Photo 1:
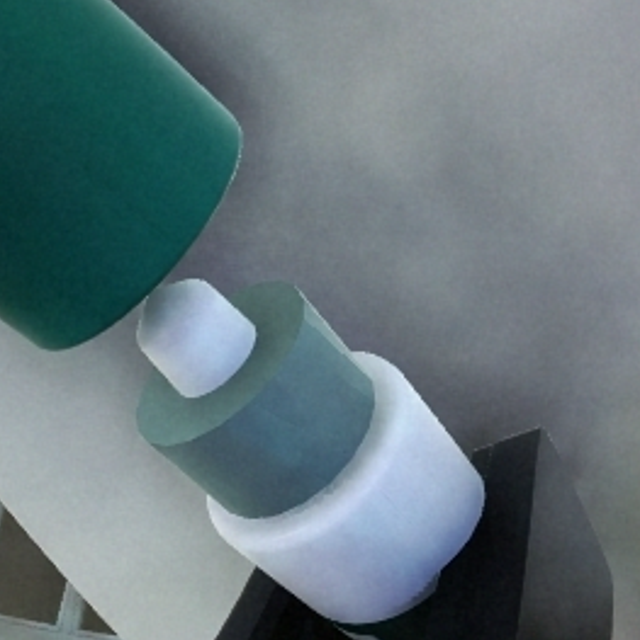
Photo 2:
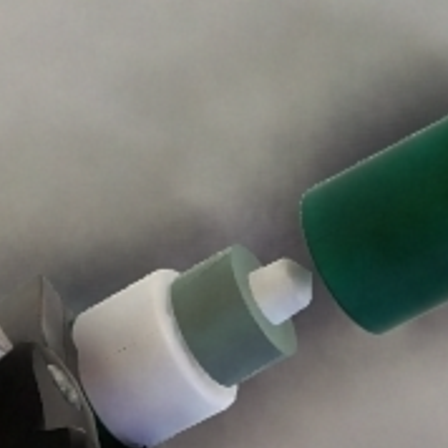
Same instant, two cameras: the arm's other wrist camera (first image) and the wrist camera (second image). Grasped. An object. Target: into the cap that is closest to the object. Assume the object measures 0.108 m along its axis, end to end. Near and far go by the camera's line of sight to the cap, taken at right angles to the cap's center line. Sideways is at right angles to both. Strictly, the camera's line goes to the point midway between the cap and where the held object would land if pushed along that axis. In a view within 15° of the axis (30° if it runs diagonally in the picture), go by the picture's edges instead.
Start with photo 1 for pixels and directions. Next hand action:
Tilt the object's tail end 6° up in the image and 4° away from the camera, pivoting on its leading end. Move the object 2.3 mm up in the image. Then slide it straight in.

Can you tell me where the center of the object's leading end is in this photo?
[149, 290]

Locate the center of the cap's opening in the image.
[132, 229]

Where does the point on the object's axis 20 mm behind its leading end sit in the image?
[325, 469]

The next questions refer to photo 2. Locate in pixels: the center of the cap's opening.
[343, 261]

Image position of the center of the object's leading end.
[312, 272]

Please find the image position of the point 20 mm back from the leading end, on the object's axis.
[172, 347]

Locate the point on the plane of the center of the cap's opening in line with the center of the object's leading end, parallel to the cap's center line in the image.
[335, 260]

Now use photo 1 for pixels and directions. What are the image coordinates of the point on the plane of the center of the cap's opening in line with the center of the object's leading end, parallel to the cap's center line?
[110, 259]
